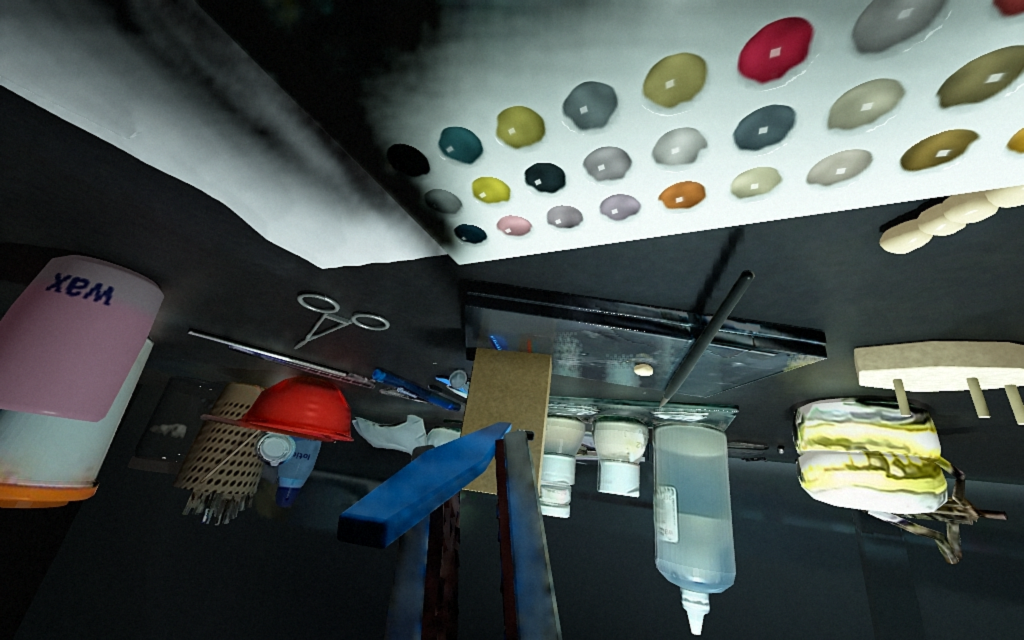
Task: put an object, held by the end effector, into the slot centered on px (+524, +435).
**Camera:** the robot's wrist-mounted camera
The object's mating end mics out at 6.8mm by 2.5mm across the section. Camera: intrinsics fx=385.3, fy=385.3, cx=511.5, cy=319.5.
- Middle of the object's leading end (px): (504, 425)
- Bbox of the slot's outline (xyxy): [515, 429, 533, 440]
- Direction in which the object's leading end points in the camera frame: [0.08, 0.20, 0.98]
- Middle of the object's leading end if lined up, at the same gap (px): (522, 431)
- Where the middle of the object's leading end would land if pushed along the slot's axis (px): (508, 428)
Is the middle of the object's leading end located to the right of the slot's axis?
No
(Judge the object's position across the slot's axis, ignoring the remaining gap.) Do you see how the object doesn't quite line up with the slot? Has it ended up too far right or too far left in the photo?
It's ended up too far left.
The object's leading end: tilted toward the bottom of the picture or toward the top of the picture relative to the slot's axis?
Up
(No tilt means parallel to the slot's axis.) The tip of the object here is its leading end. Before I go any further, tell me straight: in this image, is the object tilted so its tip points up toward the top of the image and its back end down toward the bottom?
Yes
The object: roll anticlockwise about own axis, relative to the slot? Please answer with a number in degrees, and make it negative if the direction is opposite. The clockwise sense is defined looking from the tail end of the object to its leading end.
4.3
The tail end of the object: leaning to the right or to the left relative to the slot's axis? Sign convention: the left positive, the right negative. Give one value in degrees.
-1.3
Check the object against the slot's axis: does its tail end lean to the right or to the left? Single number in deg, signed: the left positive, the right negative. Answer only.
-1.3
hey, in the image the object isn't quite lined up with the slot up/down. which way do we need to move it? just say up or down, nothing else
down
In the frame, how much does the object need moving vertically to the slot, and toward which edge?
2.9 mm, toward the bottom edge
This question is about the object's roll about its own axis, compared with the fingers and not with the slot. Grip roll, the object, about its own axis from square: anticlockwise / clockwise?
Clockwise
